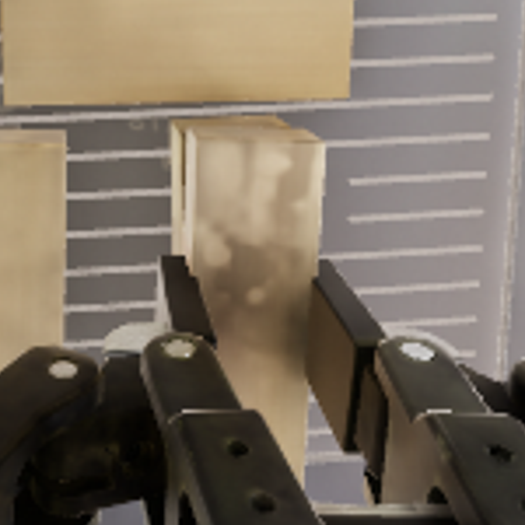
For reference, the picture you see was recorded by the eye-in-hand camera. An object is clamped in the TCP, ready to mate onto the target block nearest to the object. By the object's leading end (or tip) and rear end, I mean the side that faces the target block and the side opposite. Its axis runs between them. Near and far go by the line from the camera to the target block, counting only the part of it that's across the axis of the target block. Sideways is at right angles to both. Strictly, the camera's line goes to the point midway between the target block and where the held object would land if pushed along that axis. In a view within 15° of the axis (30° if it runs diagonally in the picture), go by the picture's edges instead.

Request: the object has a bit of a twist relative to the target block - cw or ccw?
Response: cw

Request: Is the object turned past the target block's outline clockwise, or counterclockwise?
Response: clockwise

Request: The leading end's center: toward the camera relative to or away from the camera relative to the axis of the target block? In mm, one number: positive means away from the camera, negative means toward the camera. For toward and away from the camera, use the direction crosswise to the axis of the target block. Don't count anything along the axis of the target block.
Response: -2

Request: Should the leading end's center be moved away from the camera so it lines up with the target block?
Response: Yes

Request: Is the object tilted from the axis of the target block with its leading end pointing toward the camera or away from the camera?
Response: Away

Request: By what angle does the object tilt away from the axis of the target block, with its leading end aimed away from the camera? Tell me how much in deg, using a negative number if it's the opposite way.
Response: 4
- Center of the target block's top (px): (237, 291)
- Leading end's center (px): (237, 296)
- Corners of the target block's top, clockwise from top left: (178, 132), (295, 126), (291, 437), (183, 445)
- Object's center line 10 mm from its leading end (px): (247, 315)
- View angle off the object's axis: 25°
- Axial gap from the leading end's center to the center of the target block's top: 6 mm
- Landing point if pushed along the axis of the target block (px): (230, 283)
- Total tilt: 4°
